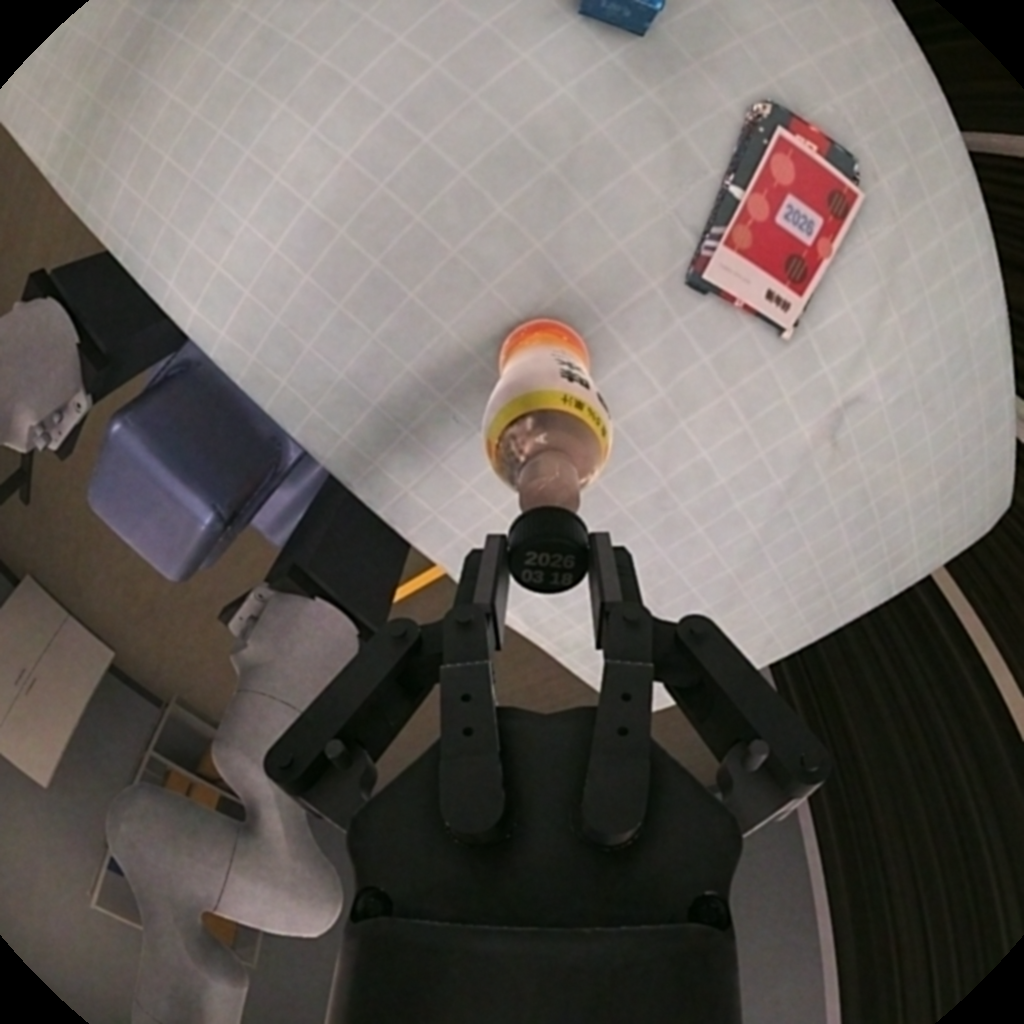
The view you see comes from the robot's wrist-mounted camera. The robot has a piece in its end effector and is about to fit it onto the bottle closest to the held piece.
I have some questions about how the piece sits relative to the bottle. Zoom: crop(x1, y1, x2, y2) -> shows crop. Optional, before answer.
crop(460, 450, 600, 590)
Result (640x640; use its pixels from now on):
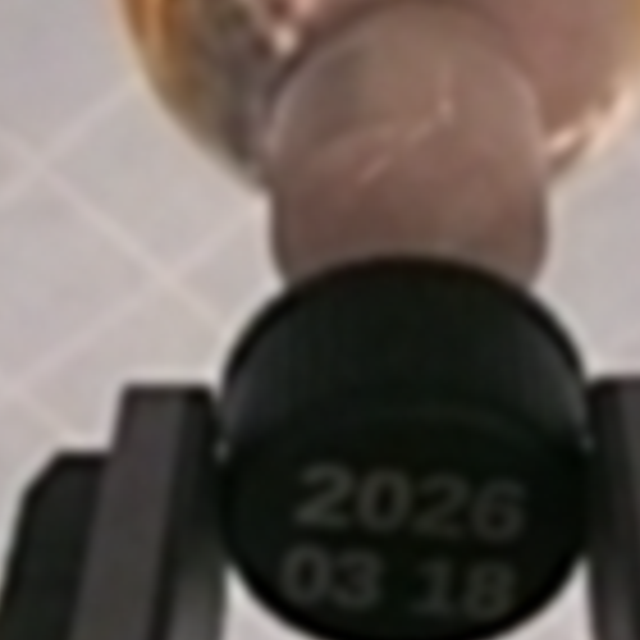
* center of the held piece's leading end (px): (403, 402)

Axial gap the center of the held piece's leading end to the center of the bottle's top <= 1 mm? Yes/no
no
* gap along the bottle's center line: 18 mm
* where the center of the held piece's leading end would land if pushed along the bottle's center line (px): (402, 267)

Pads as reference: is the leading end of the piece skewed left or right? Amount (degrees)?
0°

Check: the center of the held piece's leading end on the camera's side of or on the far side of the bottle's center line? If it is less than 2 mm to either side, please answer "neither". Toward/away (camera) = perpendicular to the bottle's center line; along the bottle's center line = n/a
far side

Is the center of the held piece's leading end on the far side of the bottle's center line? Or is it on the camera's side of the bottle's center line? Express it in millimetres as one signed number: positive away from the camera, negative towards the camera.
3
